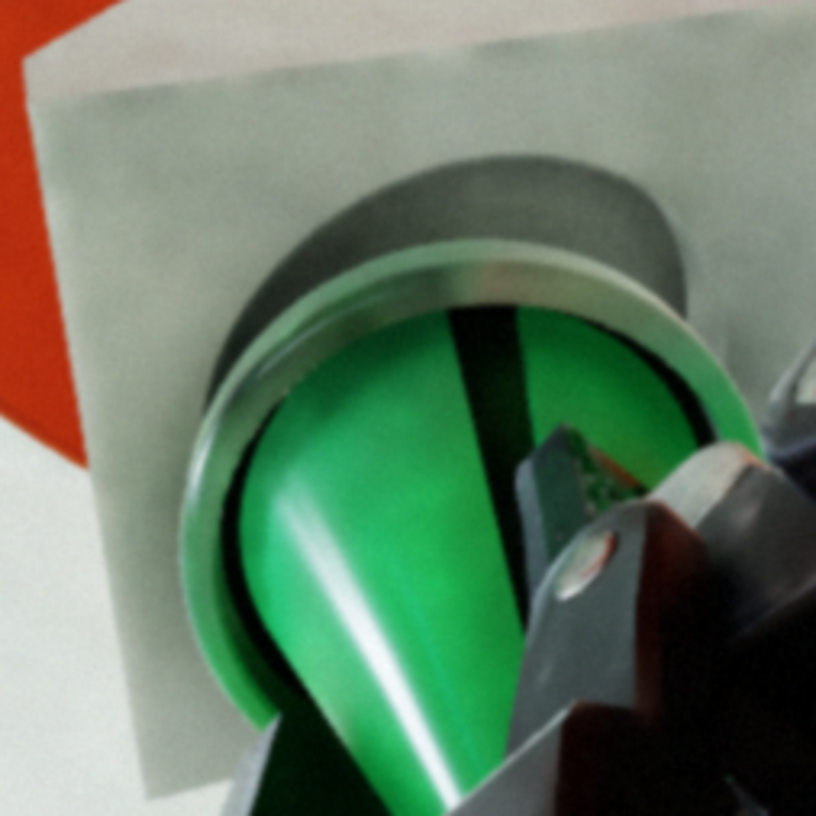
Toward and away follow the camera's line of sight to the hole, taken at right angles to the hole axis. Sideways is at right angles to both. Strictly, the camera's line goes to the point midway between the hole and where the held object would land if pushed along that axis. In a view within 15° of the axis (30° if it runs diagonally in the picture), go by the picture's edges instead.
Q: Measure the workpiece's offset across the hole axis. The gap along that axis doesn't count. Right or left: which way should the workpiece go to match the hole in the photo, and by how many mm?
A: Right, 6.9 mm
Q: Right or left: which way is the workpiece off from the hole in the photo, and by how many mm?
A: Left, 6.9 mm
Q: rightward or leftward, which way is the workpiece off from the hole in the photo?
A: leftward
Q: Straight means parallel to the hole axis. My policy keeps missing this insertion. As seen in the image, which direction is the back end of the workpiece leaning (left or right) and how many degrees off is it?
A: Left, 6 degrees
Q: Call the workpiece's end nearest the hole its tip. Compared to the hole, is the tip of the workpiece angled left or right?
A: Right.
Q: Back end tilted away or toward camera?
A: toward
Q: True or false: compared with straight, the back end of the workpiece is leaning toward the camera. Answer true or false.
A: true
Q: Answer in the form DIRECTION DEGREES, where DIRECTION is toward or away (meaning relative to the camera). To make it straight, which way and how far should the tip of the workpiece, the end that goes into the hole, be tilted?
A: toward 15
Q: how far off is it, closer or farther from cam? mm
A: farther, 5.2 mm
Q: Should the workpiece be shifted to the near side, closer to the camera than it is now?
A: Yes
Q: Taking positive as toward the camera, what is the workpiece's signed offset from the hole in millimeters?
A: -5.2 mm
